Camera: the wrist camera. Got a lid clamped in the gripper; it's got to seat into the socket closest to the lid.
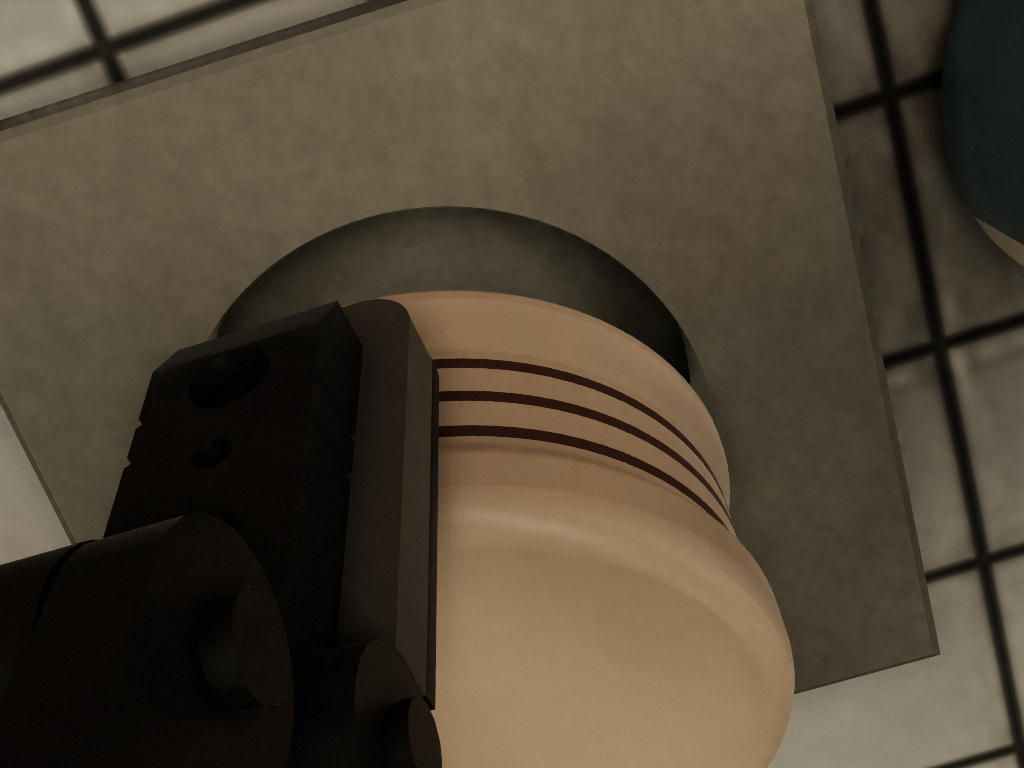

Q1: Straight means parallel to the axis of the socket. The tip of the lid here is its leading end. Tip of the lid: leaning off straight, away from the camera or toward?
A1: Toward
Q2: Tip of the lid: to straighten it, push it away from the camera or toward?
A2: Away
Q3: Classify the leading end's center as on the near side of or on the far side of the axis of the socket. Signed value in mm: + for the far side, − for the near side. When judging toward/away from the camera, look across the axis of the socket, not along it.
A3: 0
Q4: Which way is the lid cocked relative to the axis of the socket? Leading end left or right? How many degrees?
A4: left, 4.0°
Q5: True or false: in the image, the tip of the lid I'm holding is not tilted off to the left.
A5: False
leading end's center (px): (443, 523)
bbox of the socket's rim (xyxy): [179, 206, 717, 694]
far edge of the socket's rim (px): (445, 694)
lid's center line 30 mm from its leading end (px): (459, 754)
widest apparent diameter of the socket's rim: 539 px
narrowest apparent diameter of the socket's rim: 486 px
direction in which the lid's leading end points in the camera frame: [-0.10, -0.63, 0.77]
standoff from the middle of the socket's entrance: 13 mm
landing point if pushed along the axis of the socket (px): (444, 472)
